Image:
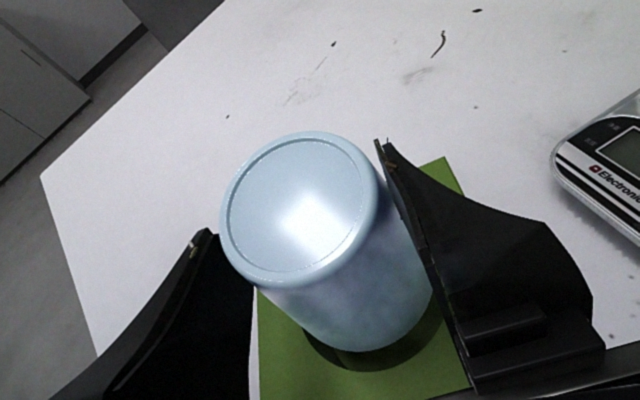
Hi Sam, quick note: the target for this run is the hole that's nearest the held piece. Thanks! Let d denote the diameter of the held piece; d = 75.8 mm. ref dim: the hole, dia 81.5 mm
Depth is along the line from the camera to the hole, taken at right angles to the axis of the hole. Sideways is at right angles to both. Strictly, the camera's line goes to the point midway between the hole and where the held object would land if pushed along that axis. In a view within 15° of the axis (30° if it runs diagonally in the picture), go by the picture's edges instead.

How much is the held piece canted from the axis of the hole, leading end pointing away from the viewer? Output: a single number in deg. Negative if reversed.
11
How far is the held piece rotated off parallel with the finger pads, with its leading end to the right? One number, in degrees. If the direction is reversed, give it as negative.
-1
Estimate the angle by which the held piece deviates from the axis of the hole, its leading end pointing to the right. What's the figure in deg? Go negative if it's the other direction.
0
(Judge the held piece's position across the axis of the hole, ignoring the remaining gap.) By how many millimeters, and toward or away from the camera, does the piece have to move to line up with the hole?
5.7 mm toward the camera.
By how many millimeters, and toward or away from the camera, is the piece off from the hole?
5.7 mm away from the camera.
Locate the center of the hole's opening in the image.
(367,284)
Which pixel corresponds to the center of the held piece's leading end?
(356,270)
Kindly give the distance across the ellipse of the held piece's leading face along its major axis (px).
152
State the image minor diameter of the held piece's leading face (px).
144
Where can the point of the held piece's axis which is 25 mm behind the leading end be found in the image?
(341,254)
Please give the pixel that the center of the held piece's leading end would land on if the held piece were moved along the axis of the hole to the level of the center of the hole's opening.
(361,275)
